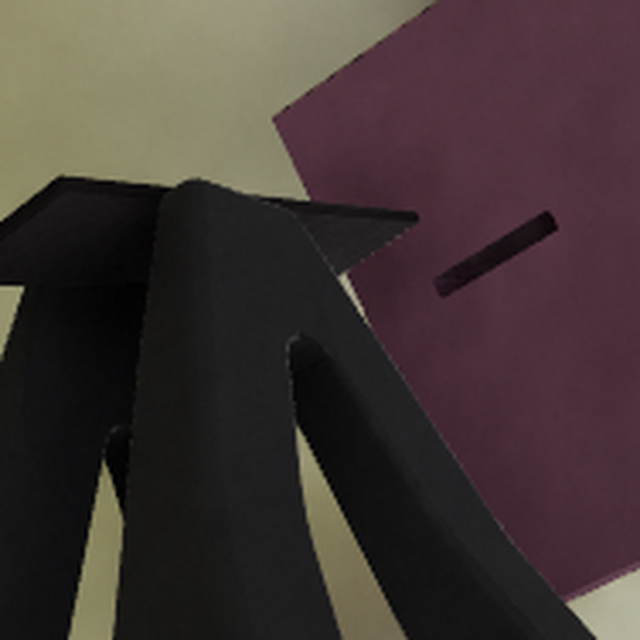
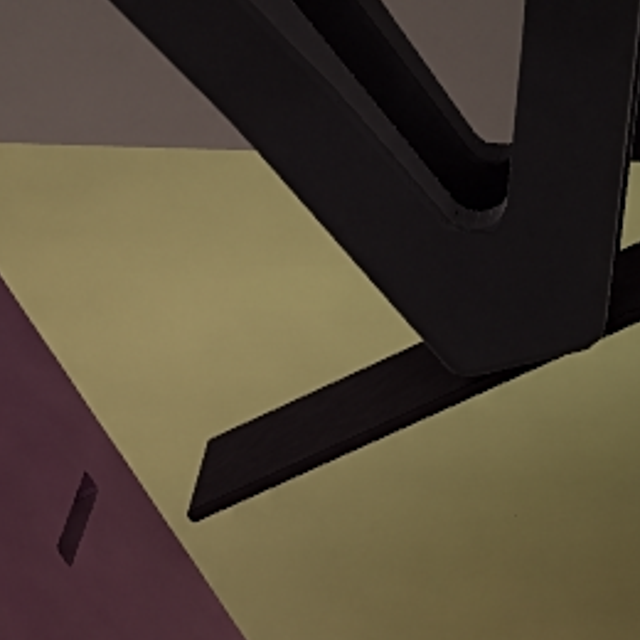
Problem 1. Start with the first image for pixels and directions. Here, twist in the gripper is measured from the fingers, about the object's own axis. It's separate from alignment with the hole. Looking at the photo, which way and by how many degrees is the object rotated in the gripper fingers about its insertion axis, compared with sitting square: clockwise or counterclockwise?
counterclockwise, 6°
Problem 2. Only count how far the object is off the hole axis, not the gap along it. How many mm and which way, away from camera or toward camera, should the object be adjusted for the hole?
11.1 mm toward the camera.
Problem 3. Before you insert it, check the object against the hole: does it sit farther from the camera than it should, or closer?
Farther
